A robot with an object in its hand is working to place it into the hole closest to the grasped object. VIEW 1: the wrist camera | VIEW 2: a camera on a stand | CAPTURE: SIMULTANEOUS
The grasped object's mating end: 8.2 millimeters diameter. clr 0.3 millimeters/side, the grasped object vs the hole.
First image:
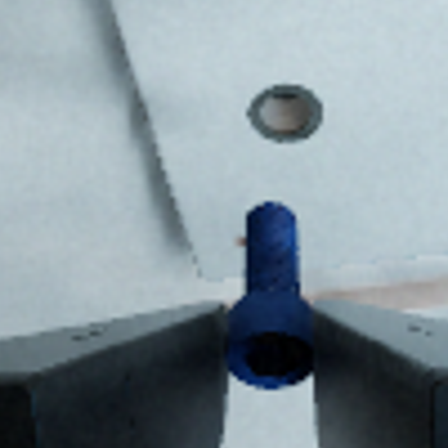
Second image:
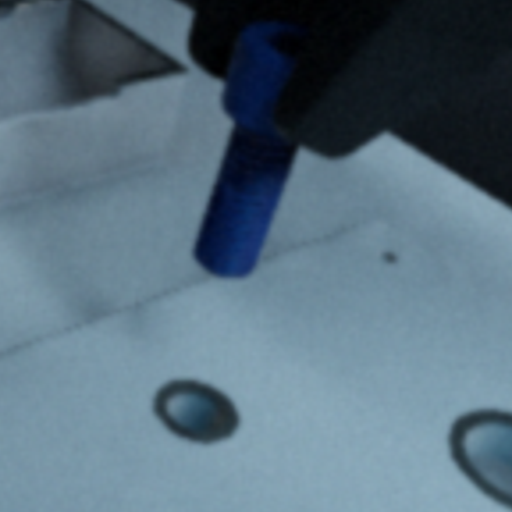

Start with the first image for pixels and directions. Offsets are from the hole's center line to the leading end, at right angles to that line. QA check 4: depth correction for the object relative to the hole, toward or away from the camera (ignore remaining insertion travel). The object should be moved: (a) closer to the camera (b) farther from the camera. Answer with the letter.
a
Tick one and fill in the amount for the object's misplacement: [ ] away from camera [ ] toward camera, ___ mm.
Away from camera, 1.9 mm
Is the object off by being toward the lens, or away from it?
Away from the lens, 1.9 mm.
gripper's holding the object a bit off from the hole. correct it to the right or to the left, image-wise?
to the right
